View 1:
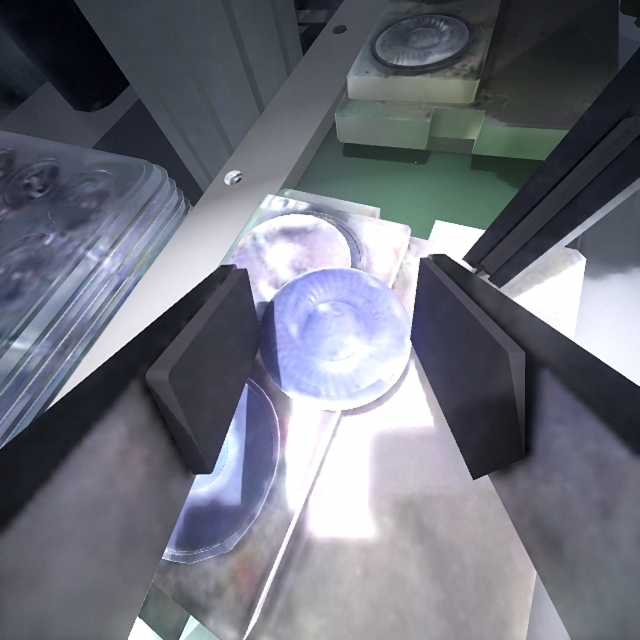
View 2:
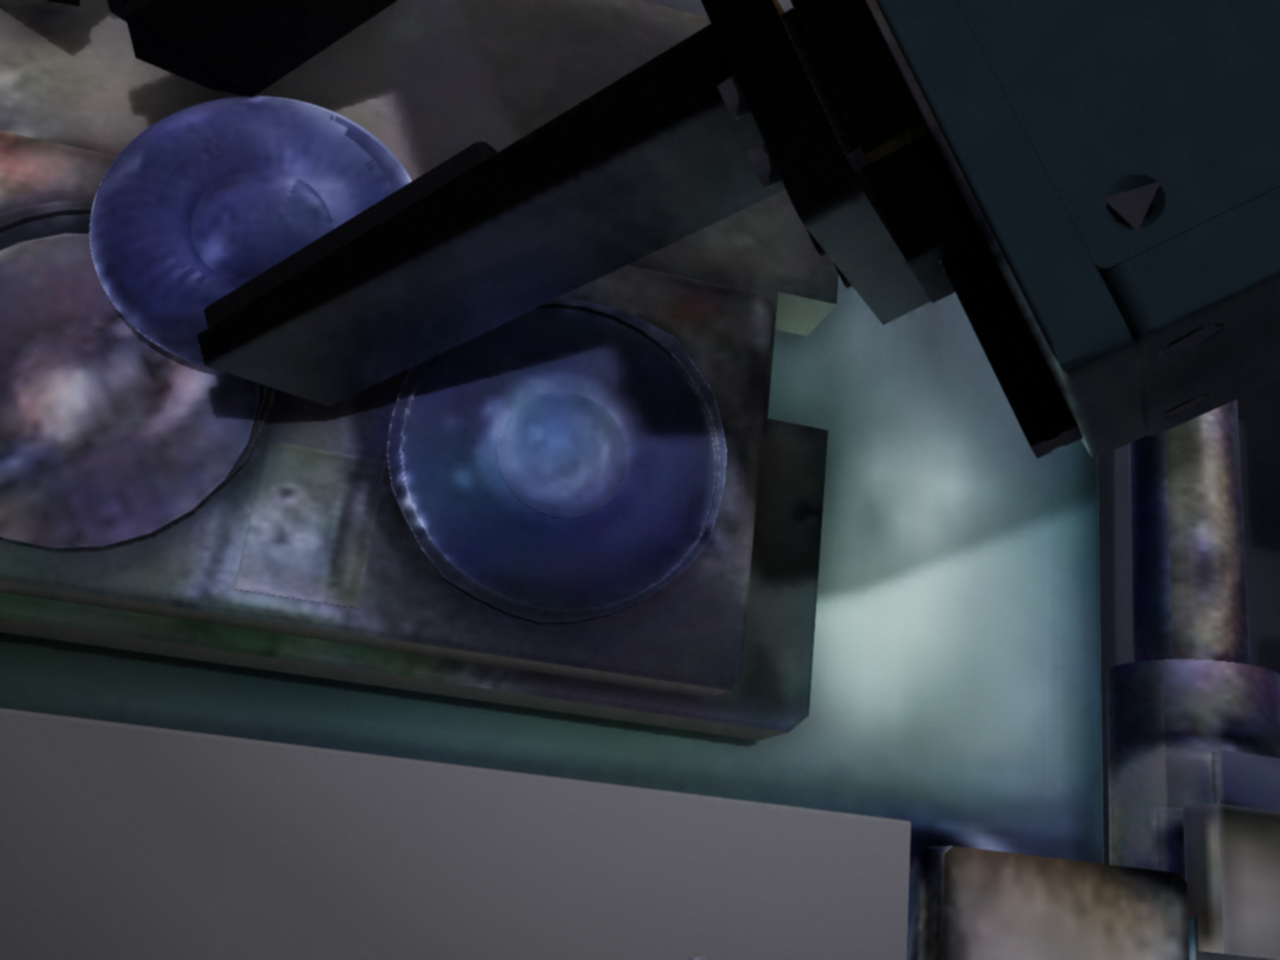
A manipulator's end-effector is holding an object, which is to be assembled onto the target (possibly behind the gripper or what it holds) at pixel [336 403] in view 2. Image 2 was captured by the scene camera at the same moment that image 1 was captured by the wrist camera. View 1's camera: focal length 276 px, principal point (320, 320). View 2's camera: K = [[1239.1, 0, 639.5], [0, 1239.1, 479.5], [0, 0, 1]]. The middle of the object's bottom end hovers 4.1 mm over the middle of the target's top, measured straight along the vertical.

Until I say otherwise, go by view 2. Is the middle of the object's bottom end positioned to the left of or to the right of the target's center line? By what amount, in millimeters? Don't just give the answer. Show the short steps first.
Leading end at (262, 229), target at (336, 403)
Gap along the axis ≈ 4.1 mm
Pushed straight on, it lands at (264, 243)
Its miss has a component of 62.2 px left
Scale that way ≈ 7.3 px/mm
Offset = 62.2 / 7.3 = 8.5 mm
Answer: left, 8.5 mm

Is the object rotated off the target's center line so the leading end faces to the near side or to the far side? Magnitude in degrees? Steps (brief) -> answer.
If it were straight, the object would be seen about 28° from end-on
It's seen about 33° from end-on
Its back end leans 33 - 28 = 5° to the far side, so its leading end points to the near side
Answer: near side, 5°

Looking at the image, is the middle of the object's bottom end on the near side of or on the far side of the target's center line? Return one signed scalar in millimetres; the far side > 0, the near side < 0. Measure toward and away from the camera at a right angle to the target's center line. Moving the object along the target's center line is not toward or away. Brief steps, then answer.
View 2: leading end at (262, 229), target at (336, 403)
View 1: leading end at (333, 330), target at (254, 351)
Let g be the gap along the axis, d the offset away from view 2's camera, and s the offset to the right in view 2
s ≈ -8.5 mm
In view 2 it looks 24.2 mm out along the axis: 0.34 g + 0.94 d + 0.07 s = 24.2
In view 1 it looks -14.5 mm out along the axis: 0.47 g - 0.79 d - 0.39 s = -14.5
Solving: g = 4.0 mm, d = 24.9 mm
Answer: 24.9

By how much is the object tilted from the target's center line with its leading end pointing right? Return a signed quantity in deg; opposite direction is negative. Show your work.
Leading end at (262, 229)
10 mm back along its center line: (256, 188)
If it were straight, that would be at (258, 194)
The difference has a component of 2.0 px left
At about 7.85 px/mm, that's 2.0 / 7.85 = 0.3 mm
Its back end leans asin(0.3 / 10) = 2° that way, so its leading end points right
Answer: 2
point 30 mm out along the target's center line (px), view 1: (203, 312)
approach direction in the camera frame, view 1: [0.16, 0.39, 0.91]
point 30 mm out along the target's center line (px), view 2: (337, 317)
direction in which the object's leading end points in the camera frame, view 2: [-0.19, 0.37, 0.91]
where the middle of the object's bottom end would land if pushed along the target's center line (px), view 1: (335, 335)
